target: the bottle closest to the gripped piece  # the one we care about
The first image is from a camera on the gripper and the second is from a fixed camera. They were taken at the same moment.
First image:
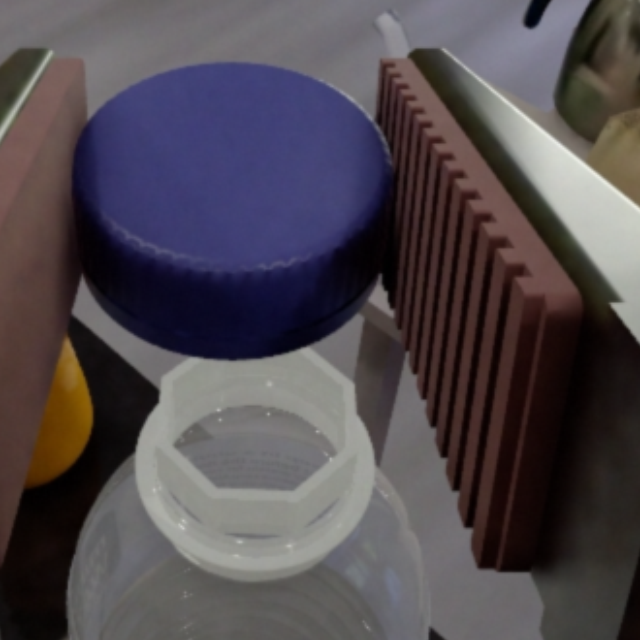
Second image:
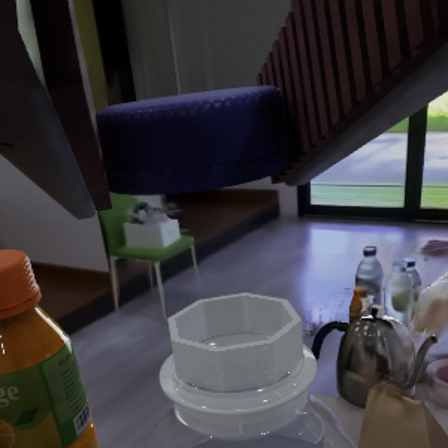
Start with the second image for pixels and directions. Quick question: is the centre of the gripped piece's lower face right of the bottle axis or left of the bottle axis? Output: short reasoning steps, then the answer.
Lower end at (195, 173), bottle at (232, 319)
Gap along the axis ≈ 26.9 mm
Pushed straight on, it lands at (211, 316)
Its miss has a component of 20.0 px left
Scale that way ≈ 5.19 px/mm
Offset = 20.0 / 5.19 = 3.9 mm
So: left
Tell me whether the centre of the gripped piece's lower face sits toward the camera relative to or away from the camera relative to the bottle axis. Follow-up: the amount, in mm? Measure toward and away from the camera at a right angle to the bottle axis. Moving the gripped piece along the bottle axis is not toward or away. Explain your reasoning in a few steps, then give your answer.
The second image: lower end at (195, 173), bottle at (232, 319)
The first image: lower end at (230, 241), bottle at (257, 413)
Let g be the gap along the axis, d the offset away from the second image's camera, and s the offset to the right in the second image
s ≈ -3.9 mm
In the second image it looks 25.4 mm out along the axis: 0.91 g + 0.42 d + 0.01 s = 25.4
In the first image it looks 17.5 mm out along the axis: 0.57 g + 0.82 d - 0.08 s = 17.5
Solving: g = 26.9 mm, d = 2.3 mm
So: away, 2.3 mm
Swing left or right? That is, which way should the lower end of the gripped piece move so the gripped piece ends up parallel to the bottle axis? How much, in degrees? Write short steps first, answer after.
Lower end at (195, 173)
10 mm back along its center line: (188, 110)
If it were straight, that would be at (187, 110)
The difference has a component of 0.1 px right
At about 6.14 px/mm, that's 0.1 / 6.14 = 0.0 mm
Its top leans asin(0.0 / 10) = 0° that way
So: 0°
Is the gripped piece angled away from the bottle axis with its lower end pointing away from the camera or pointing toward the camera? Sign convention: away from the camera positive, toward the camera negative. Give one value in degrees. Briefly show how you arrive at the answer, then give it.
If it were straight, the gripped piece would be seen about 80° from end-on
It's seen about 81° from end-on
Its top leans 81 - 80 = 1° away from the camera, so its lower end points toward the camera
So: -1
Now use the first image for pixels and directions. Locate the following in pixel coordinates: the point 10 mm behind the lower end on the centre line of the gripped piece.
(231, 167)
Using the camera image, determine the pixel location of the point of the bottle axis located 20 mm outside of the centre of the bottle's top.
(262, 306)
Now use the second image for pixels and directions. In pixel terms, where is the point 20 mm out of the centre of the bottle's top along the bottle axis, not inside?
(222, 214)
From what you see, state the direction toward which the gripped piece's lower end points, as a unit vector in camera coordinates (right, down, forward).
[0.12, 0.88, 0.46]
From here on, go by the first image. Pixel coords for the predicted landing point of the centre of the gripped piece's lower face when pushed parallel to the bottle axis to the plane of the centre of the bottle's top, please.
(228, 395)
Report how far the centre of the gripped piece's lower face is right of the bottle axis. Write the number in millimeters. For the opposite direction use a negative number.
-3.6
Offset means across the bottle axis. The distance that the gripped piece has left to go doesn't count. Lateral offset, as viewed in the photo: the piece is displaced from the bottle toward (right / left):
Left
